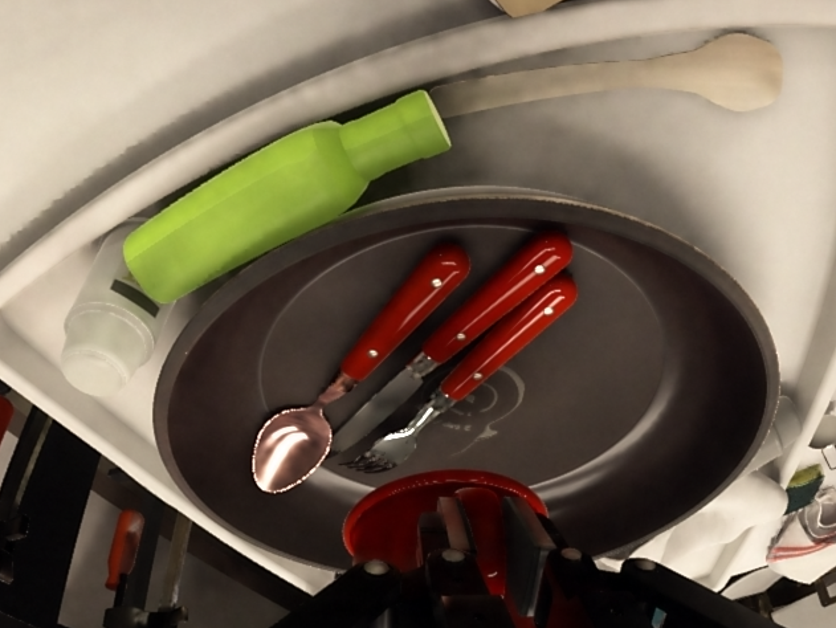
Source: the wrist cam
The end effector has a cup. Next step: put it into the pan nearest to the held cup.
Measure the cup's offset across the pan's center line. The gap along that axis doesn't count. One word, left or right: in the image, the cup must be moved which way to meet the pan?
right
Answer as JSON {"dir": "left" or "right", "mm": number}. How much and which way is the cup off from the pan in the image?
{"dir": "left", "mm": 14.3}
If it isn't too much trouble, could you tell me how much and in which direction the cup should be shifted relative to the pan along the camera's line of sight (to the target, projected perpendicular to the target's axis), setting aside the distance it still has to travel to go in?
14.7 mm away from the camera
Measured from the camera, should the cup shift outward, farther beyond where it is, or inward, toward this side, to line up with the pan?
Outward
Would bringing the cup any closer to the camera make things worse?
Yes
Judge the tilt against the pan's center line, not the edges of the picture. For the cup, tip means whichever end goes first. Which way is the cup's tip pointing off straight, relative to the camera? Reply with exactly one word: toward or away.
away
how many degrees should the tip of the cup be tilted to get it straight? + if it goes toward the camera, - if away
+6°
